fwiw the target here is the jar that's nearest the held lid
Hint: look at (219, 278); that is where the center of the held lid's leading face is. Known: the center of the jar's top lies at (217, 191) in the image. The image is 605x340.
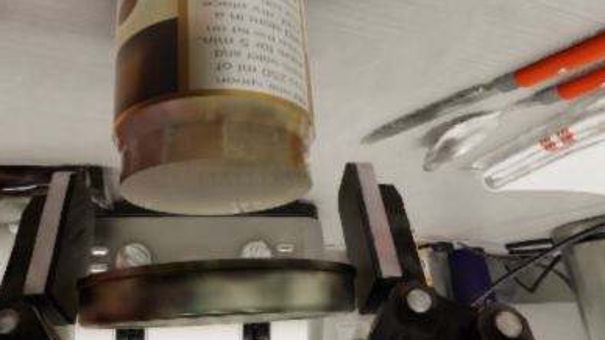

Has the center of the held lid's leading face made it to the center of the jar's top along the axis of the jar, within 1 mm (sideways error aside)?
No
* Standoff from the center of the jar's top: 34.0 mm

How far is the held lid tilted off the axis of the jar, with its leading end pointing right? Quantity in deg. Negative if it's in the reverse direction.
0

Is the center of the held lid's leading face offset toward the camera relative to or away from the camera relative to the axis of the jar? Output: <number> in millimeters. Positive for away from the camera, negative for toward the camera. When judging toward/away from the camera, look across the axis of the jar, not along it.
-29.1

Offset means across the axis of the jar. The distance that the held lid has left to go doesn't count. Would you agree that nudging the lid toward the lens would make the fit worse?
Yes

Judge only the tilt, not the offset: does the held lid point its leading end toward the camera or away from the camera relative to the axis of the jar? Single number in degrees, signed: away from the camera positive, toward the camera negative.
-1

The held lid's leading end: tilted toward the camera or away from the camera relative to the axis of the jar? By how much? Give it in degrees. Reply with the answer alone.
Toward, 1°

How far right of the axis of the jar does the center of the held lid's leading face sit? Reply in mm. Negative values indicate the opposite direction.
-0.3
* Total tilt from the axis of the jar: 1°
